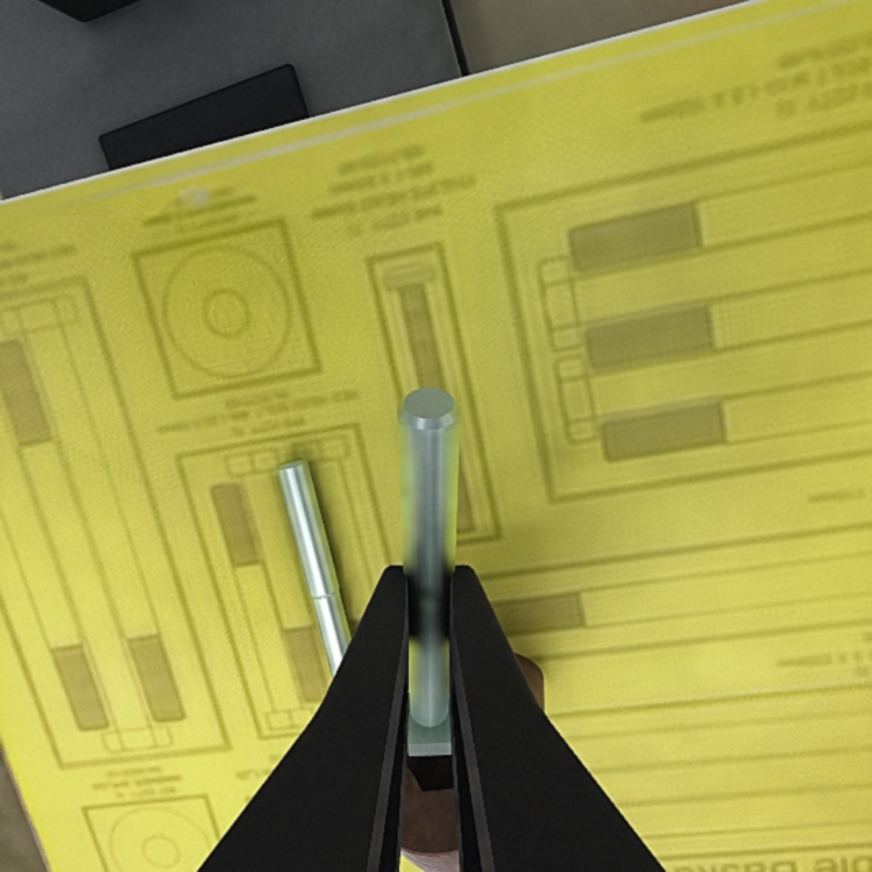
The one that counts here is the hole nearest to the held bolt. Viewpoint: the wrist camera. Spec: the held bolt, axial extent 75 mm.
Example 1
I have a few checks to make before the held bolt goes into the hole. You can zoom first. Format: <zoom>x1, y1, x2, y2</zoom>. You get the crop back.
<zoom>230, 480, 570, 820</zoom>
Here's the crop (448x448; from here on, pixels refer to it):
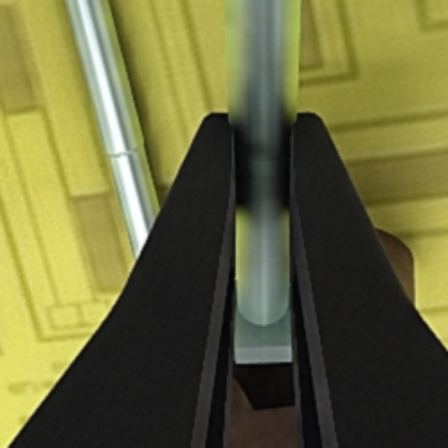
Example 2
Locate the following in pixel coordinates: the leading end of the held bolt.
(262,320)
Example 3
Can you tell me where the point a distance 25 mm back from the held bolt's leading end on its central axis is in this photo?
(262,219)
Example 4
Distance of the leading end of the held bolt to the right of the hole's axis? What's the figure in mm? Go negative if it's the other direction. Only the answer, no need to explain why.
-0.3
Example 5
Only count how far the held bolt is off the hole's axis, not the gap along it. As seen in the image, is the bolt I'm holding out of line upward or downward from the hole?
upward
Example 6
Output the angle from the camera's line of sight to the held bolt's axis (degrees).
28
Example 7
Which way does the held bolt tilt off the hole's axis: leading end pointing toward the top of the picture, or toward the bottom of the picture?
Down
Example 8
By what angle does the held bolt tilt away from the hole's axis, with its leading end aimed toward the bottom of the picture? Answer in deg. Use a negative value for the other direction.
8
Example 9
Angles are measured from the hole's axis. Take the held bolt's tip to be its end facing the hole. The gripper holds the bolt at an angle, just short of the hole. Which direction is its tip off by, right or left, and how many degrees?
Left, 14 degrees
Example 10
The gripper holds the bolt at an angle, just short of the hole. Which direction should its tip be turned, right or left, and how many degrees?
Right, 14 degrees
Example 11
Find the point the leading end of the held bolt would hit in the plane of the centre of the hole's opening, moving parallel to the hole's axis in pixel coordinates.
(272,334)
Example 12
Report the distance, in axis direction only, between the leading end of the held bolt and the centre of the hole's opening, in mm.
5.8
